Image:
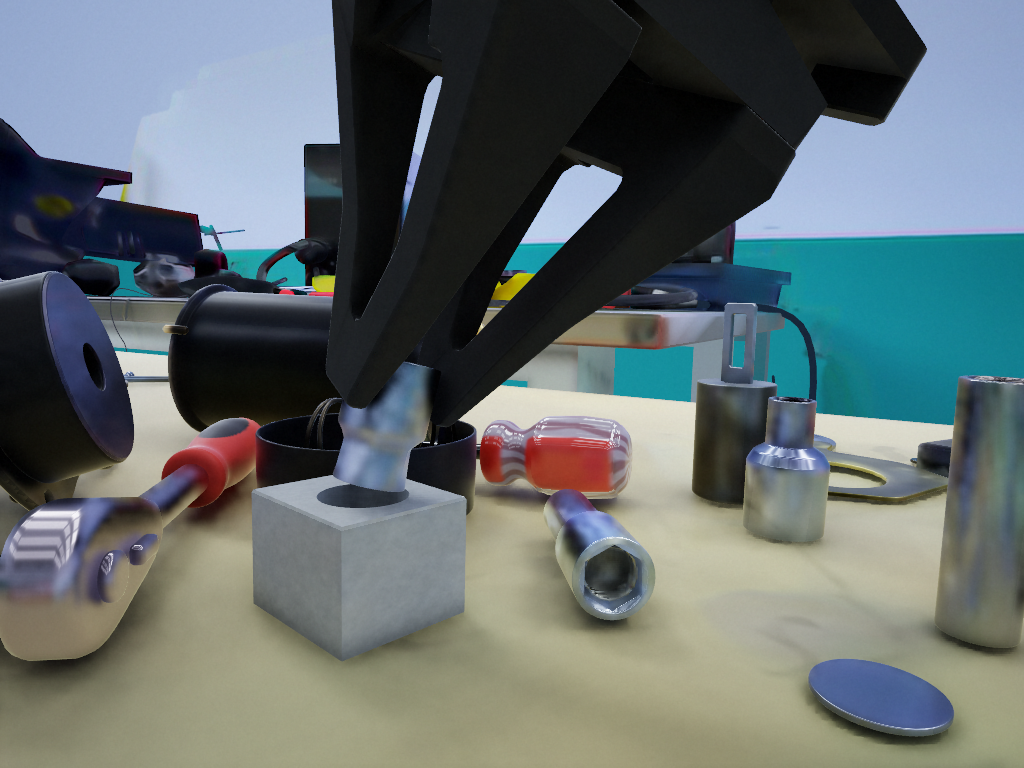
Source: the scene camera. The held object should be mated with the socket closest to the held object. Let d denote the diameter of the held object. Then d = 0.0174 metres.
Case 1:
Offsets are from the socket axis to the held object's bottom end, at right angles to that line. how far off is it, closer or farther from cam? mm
closer, 1.9 mm

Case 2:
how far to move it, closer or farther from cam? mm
farther, 1.9 mm

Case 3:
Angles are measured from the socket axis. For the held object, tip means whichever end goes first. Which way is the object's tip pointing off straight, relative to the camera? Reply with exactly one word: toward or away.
toward

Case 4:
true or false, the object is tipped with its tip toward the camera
true

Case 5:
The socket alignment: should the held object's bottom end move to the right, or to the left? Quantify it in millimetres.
Left, 1.0 mm
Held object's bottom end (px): (368, 483)
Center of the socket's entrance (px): (363, 494)
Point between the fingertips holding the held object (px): (386, 403)
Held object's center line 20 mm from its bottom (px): (392, 384)
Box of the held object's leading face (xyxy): [332, 474, 404, 492]
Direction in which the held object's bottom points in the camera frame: [-0.23, 0.97, -0.04]
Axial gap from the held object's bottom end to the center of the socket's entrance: 2.9 mm
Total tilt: 15 degrees
